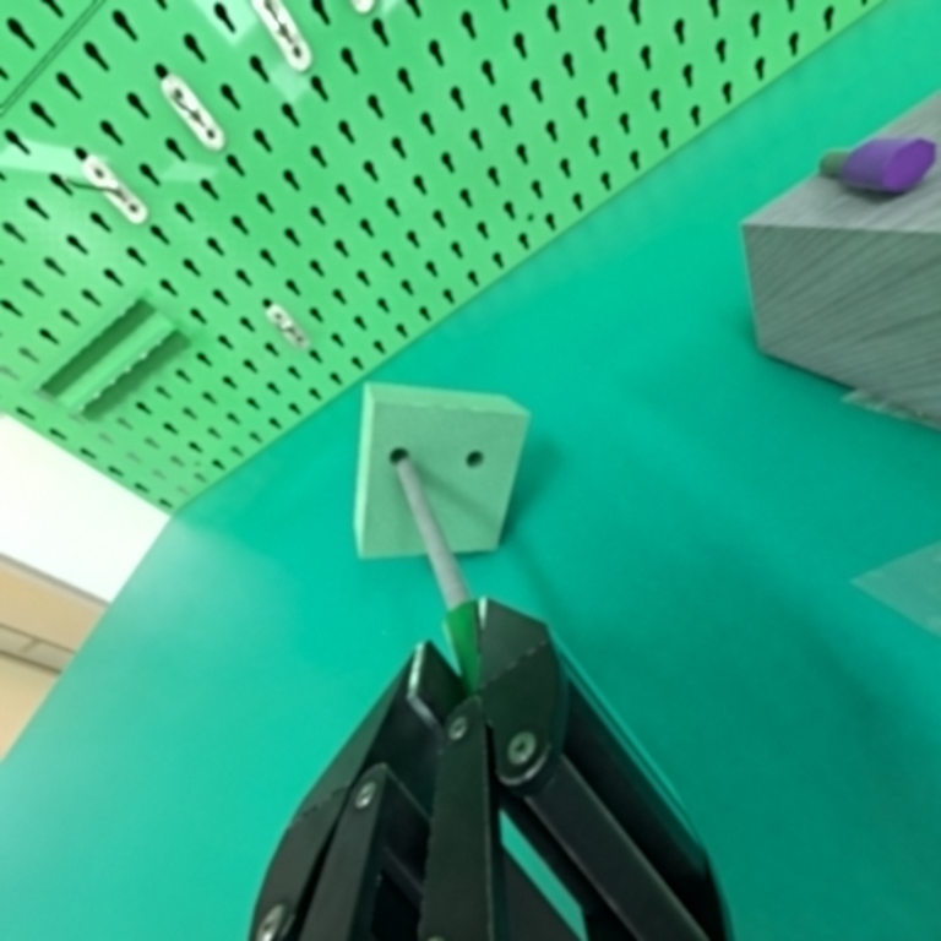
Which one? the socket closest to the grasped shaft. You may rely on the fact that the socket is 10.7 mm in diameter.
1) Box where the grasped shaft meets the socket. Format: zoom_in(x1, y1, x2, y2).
zoom_in(350, 400, 480, 530)
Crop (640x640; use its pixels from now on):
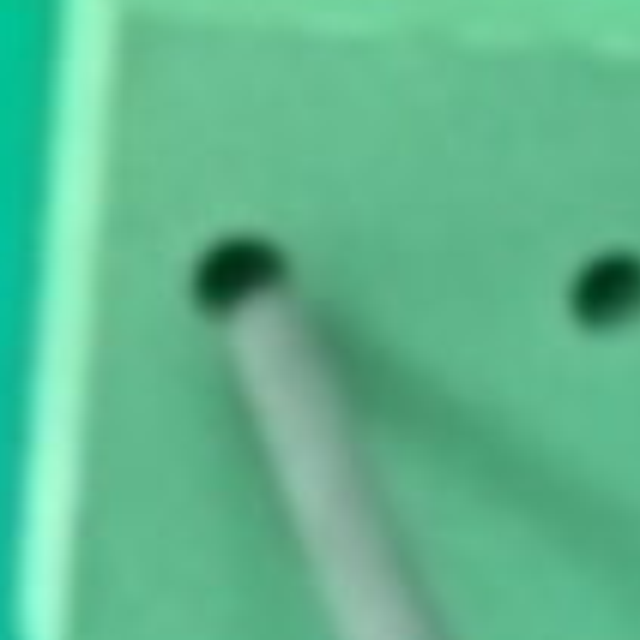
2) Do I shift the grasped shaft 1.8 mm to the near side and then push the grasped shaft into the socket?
Not yet. Tilt the grasped shaft's rear end 6 deg to the near side, pivoting on its leading end. Then make that move, and slide it straight in.
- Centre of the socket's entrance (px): (242, 282)
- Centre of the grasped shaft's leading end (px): (263, 313)
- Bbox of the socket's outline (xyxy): [189, 234, 294, 329]
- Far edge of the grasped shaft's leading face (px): (274, 337)
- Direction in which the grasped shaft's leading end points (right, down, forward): [-0.34, -0.52, 0.78]
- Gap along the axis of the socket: 4.8 mm
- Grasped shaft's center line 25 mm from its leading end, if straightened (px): (316, 427)
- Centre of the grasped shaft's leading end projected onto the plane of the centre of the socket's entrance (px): (254, 294)
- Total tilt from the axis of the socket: 6 deg
